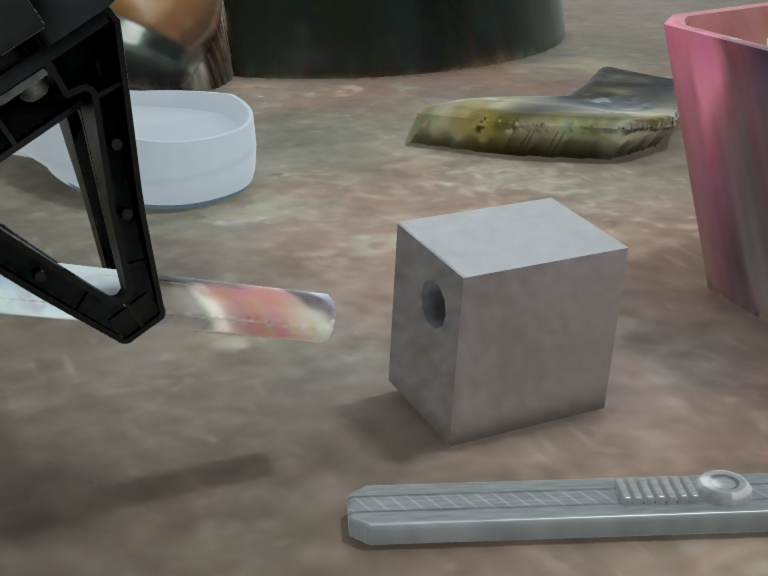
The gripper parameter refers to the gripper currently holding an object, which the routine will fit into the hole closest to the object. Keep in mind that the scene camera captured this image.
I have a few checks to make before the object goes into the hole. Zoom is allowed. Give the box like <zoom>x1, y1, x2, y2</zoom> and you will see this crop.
<zoom>110, 140, 540, 570</zoom>
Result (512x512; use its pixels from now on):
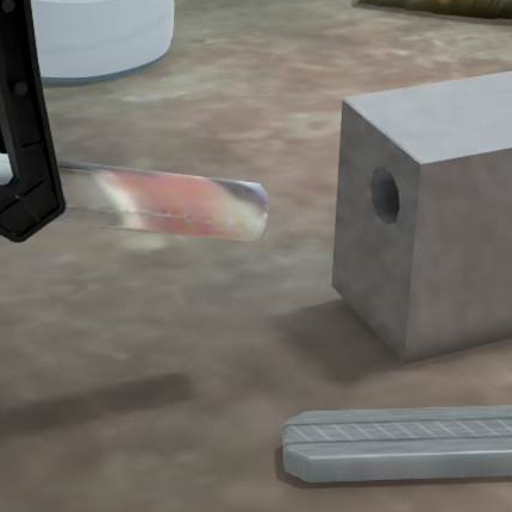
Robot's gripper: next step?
Swing the object's rear end 15 degrees toward the bottom of the picture and 5 degrees to the far side, pivoting on its leading end. Move the object 1.8 mm toward the bottom of the picture. Then guide it straight in.
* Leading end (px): x=255, y=212
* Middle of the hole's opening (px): x=384, y=195
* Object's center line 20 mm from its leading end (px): x=177, y=204
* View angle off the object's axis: 64 degrees
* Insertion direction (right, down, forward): [0.89, -0.16, 0.42]
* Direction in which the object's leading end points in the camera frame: [0.87, 0.10, 0.47]
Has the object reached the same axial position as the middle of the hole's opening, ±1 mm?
No
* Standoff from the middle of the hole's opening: 34.7 mm
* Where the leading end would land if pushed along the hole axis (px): x=383, y=188
